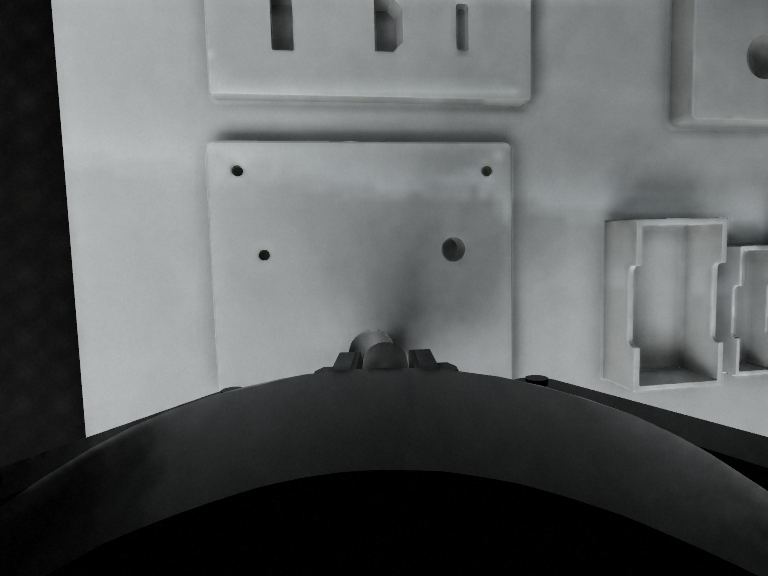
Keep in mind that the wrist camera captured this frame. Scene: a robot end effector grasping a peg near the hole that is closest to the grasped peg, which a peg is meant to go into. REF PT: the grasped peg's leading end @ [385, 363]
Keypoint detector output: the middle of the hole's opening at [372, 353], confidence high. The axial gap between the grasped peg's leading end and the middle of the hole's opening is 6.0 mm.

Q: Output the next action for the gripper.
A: Swing the peg's tail end 9.2° right and 4.5° up in the image, pivoting on its leading end. Shift the peg 4 mm left and 3 mm up in the image. Then slide it straight in.
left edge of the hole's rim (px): [349, 353]
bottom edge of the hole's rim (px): [372, 375]
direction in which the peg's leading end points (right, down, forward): [0.00, -0.16, 0.99]
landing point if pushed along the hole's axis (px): [382, 359]
